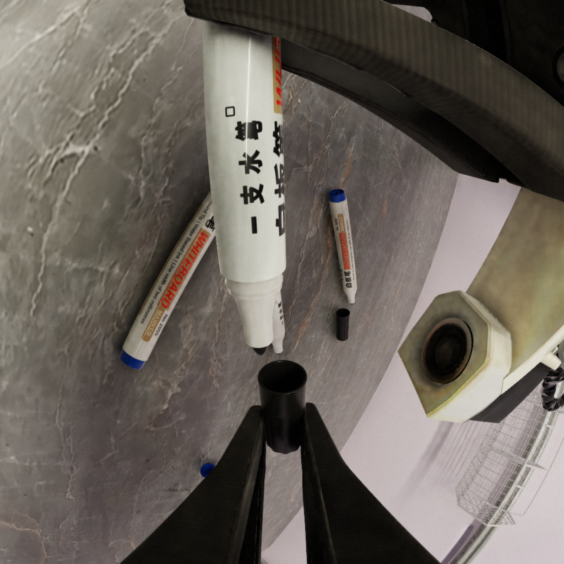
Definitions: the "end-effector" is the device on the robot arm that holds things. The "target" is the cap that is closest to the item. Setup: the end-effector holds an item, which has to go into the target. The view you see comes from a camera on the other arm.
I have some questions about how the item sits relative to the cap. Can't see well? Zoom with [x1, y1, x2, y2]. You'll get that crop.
[140, 210, 380, 450]
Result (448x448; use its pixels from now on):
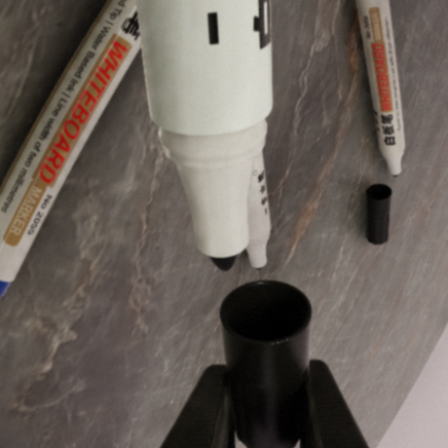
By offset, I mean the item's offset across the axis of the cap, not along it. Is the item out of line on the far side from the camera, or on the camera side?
On the camera side, 3.4 mm.
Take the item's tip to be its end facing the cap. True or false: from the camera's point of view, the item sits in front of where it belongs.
True
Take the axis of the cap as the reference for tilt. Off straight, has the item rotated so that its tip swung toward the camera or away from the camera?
Away from the camera
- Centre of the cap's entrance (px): (265, 309)
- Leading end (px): (225, 269)
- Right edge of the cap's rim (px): (306, 306)
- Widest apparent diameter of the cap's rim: 80 px
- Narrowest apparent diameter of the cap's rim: 55 px
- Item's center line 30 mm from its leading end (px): (207, 54)
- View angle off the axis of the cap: 45°
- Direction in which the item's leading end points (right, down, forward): [0.03, 0.89, 0.46]
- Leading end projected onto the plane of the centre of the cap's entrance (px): (230, 327)
